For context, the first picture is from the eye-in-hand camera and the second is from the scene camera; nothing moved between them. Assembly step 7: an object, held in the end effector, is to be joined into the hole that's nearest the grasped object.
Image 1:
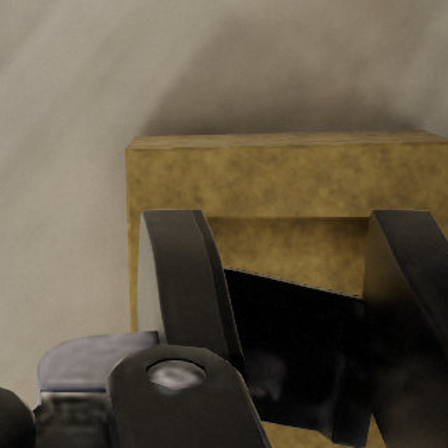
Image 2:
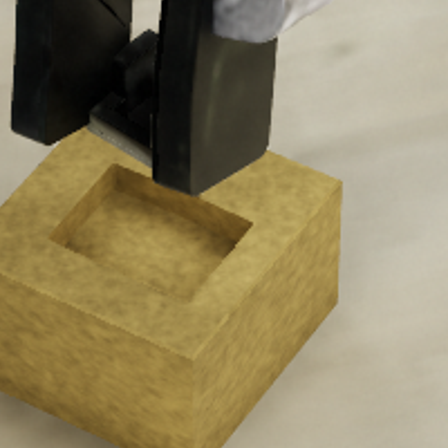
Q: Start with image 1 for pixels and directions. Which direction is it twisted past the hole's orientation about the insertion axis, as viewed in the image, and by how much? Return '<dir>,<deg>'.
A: clockwise,13
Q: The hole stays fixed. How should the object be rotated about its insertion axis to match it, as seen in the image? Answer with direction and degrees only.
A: counterclockwise 13 degrees
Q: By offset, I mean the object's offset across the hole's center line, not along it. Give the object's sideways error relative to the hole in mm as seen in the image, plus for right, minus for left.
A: -2.9 mm
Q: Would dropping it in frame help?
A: No
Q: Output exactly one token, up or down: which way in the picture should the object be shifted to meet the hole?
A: up
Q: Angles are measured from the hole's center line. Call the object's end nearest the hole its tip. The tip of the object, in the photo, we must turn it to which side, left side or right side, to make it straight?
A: right
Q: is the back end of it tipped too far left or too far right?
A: right
